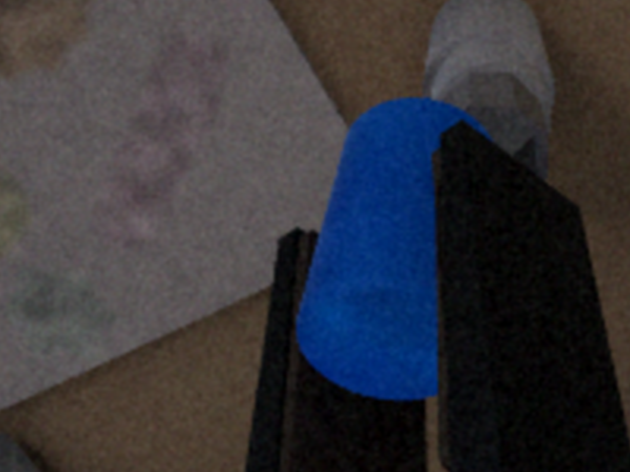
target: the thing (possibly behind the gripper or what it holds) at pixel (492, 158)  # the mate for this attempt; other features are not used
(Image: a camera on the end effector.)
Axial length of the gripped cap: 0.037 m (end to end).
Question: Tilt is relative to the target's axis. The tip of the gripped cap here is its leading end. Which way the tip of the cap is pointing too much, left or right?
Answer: It points too much to the right.

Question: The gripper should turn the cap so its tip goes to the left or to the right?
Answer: So the tip goes to the left.

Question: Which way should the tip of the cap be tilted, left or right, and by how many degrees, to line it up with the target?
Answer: Left, 3.9 degrees

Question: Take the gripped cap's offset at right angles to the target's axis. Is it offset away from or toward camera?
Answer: Toward

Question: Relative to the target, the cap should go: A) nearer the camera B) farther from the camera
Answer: B

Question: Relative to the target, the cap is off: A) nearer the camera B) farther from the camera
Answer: A

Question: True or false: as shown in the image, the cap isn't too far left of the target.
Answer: False

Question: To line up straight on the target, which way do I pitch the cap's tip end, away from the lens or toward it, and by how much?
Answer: Away from the lens, 20.3°
